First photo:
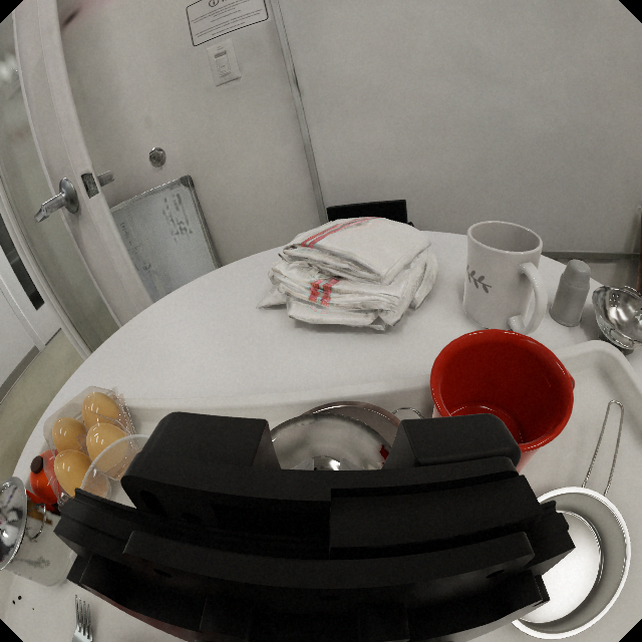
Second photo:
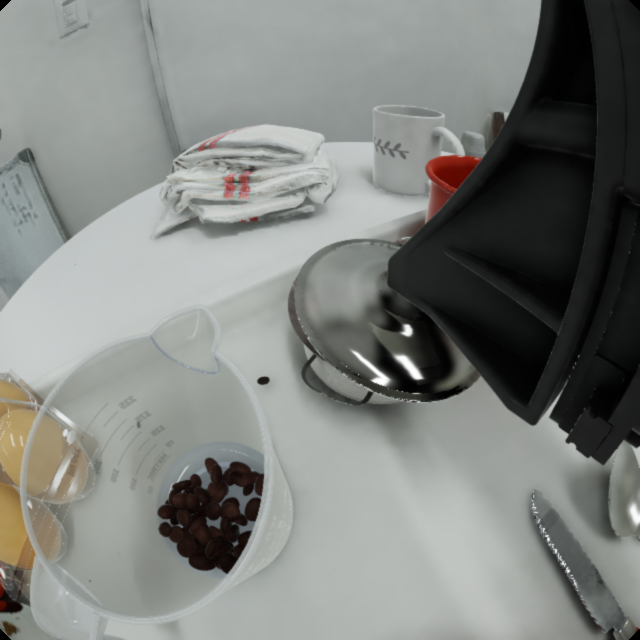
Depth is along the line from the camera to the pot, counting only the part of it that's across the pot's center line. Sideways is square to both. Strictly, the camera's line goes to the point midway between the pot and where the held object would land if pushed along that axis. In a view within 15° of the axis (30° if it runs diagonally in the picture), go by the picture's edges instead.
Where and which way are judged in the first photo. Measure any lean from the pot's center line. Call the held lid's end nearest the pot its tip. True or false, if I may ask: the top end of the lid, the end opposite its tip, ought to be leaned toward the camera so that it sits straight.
False

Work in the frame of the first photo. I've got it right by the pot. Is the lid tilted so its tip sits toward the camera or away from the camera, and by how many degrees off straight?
Tip away from the camera, 12°

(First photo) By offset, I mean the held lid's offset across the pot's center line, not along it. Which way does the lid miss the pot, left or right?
left

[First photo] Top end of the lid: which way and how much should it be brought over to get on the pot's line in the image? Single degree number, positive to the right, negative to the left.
-7°

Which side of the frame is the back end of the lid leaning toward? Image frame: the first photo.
Right

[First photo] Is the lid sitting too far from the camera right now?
No

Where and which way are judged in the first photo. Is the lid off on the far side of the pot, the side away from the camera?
No

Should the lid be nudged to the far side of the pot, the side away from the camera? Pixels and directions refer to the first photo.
Yes
